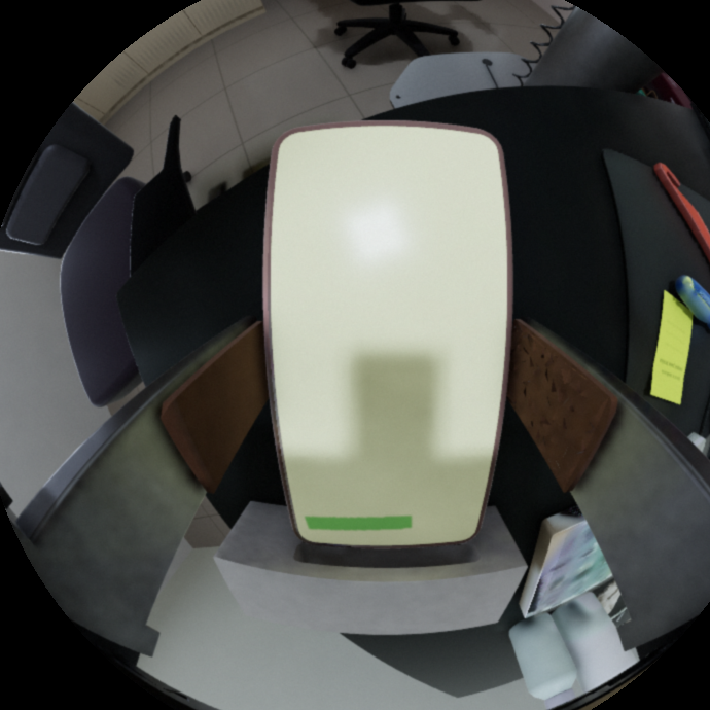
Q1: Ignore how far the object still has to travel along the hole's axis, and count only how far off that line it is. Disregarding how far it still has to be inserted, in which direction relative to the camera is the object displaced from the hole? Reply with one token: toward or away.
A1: away
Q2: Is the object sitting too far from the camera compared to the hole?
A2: Yes
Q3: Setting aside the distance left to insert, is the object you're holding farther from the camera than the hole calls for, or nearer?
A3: Farther
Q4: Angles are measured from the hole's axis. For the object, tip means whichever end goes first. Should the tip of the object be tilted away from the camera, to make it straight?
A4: No
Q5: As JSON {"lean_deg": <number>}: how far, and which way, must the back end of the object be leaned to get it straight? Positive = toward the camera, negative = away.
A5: {"lean_deg": -2}
